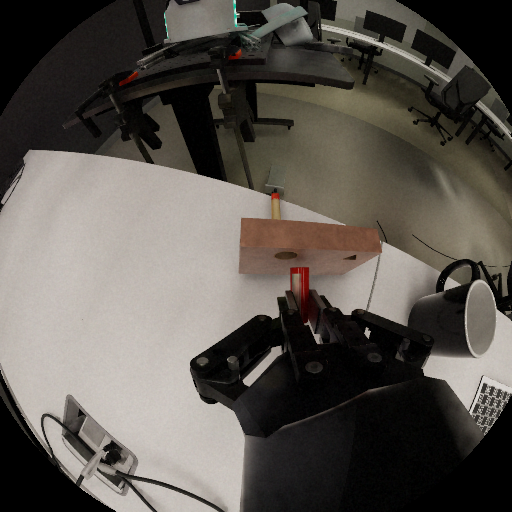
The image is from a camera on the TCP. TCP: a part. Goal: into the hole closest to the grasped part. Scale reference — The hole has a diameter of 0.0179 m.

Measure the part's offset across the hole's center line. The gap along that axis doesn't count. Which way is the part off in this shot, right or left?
It's off to the right.

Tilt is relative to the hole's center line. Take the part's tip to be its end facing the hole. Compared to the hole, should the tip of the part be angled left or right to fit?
Left.

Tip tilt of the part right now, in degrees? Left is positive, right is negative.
-2°

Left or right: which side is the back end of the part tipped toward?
Left

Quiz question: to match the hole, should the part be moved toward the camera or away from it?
Toward it

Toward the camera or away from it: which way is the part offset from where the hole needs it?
Away

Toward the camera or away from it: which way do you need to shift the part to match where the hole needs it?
Toward

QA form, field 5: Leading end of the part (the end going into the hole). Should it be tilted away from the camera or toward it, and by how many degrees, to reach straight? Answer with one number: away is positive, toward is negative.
15°

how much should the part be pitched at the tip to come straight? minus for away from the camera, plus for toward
-15°

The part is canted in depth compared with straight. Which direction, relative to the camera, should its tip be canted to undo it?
Away from the camera
